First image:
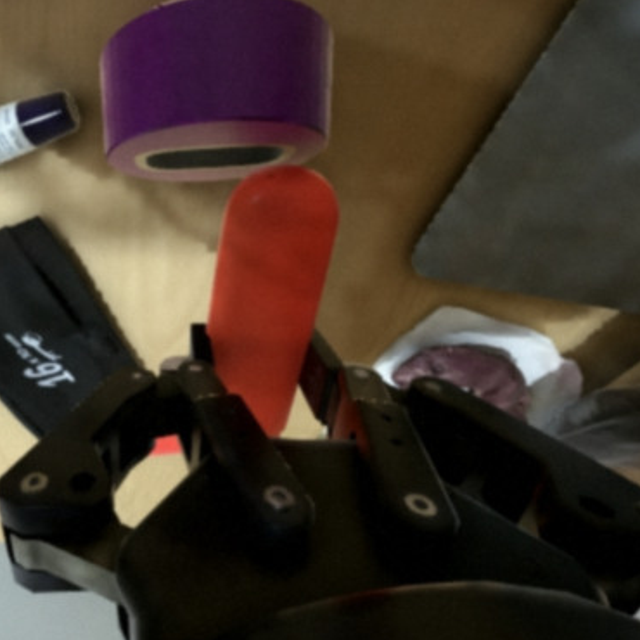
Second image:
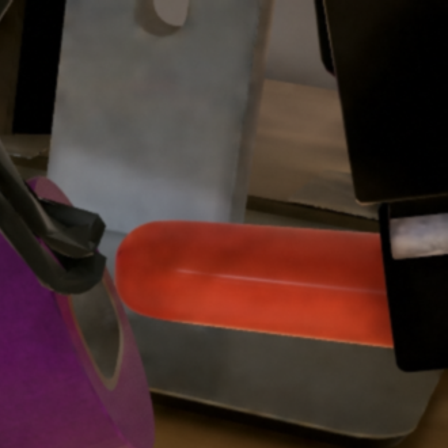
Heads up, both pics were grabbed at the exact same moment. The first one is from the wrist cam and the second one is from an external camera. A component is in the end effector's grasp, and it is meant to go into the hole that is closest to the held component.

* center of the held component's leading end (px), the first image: (289, 167)
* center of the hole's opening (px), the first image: (213, 158)
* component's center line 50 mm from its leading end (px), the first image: (261, 308)
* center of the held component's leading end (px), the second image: (116, 263)
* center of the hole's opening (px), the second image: (96, 314)
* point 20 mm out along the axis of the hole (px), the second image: (181, 281)
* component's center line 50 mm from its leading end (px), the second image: (338, 284)
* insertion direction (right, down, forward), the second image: [-0.89, 0.36, 0.28]
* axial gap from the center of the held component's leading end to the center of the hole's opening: 4.3 mm
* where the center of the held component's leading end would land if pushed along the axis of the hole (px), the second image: (99, 270)
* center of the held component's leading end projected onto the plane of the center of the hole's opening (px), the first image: (290, 152)
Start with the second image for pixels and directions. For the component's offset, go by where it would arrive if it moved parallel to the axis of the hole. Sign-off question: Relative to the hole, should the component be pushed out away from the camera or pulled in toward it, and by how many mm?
In toward the camera, 21.0 mm
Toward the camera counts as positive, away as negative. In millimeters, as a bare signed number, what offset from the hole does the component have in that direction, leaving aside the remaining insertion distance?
-21.0
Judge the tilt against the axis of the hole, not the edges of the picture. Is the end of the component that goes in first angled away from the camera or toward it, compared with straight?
toward
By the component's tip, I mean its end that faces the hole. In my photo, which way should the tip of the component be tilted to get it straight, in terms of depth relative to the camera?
Away from the camera
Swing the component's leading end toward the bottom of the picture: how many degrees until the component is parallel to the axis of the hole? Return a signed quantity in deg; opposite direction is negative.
27
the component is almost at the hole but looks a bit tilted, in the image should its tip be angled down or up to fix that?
its tip should be angled down.
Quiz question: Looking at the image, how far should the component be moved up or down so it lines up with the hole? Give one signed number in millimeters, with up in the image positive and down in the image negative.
-8.9 mm
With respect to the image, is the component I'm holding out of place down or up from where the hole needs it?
up
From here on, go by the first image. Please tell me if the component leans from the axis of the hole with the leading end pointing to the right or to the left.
right
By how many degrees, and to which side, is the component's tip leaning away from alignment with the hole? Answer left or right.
8 degrees, right
